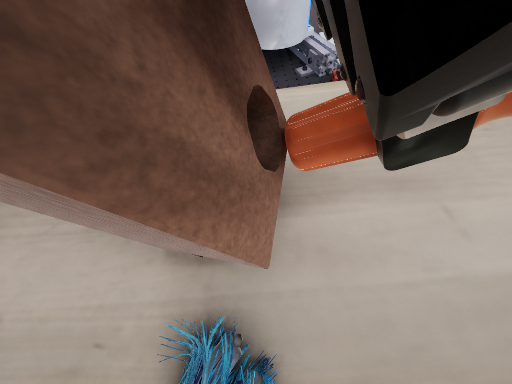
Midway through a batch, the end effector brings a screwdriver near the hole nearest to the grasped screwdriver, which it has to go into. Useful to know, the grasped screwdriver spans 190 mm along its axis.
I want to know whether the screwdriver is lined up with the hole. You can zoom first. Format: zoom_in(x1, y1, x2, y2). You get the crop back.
zoom_in(230, 50, 400, 220)
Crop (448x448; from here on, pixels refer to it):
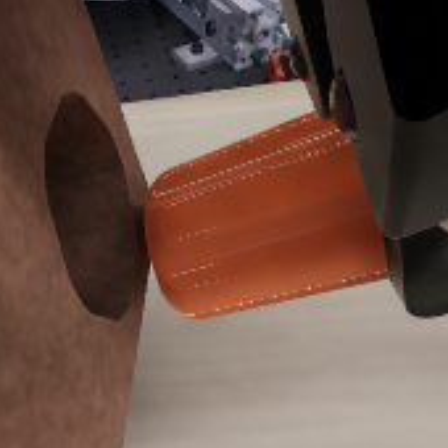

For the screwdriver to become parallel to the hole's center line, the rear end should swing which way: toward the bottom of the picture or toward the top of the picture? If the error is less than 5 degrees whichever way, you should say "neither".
Down

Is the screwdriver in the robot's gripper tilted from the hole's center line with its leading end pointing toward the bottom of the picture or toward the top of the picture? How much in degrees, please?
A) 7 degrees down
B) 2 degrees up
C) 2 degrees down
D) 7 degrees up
A

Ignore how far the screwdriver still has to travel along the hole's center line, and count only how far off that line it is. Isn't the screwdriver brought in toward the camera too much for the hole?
No

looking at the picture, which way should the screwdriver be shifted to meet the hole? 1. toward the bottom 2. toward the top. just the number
2

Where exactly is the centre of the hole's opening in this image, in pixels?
[100, 215]

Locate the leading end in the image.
[160, 255]

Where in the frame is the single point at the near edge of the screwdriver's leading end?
[145, 261]

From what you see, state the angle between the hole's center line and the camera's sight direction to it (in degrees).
69 degrees

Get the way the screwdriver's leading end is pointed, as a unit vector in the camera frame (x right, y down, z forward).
[-0.87, 0.17, 0.47]

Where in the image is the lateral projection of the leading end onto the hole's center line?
[123, 210]

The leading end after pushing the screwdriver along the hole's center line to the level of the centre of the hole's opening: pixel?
[142, 258]
